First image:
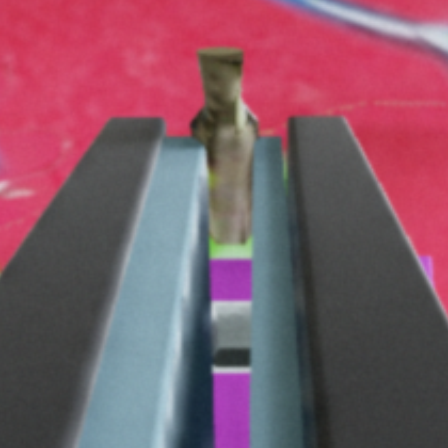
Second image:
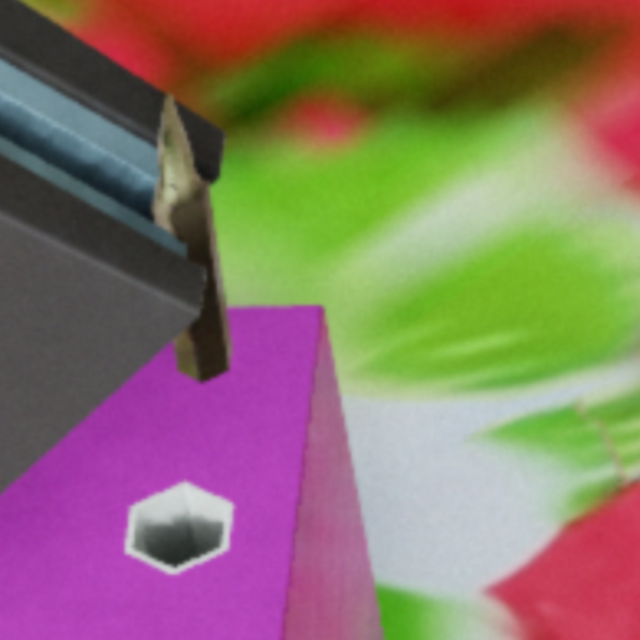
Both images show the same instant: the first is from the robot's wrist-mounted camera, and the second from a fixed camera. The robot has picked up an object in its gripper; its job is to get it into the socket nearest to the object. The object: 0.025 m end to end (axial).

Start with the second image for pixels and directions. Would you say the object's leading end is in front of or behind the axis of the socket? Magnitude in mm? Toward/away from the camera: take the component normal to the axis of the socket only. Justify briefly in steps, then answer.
The second image: bottom at [205, 361], socket at [179, 528]
The first image: bottom at [230, 226], socket at [234, 336]
Let g be the gap along the axis, d the offset away from the second image's camera, and s the offset to the right in the second image
s ≈ 4.1 mm
In the second image it looks 10.9 mm out along the axis: 0.67 g + 0.74 d = 10.9
In the first image it looks 0.0 mm across the axis (right is positive): -0.98 d - 0.22 s = 0.0
Solving: g = 17.3 mm, d = -0.9 mm
So: In front, 0.9 mm
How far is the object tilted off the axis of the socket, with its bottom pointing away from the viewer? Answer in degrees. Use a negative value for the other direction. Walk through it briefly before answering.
If it were straight, the object would be seen about 43° from end-on
It's seen about 44° from end-on
Its upper end leans 44 - 43 = 1° away from the viewer, so its bottom points toward the viewer
So: -1
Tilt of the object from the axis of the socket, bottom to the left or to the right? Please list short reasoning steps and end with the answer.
Bottom at [205, 361]
20 mm back along its center line: [175, 159]
If it were straight, that would be at [166, 162]
The difference has a component of 9.6 px to the right
At about 14.83 px/mm, that's 9.6 / 14.83 = 0.6 mm
Its upper end leans asin(0.6 / 20) = 2° that way, so its bottom points to the left
So: Left
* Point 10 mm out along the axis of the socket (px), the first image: [233, 303]
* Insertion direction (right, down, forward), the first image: [0.01, 0.46, 0.89]
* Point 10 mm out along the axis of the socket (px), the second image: [159, 433]
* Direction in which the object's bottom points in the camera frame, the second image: [0.08, 0.70, 0.71]
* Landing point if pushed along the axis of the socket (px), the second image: [238, 525]
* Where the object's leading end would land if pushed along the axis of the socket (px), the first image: [233, 295]
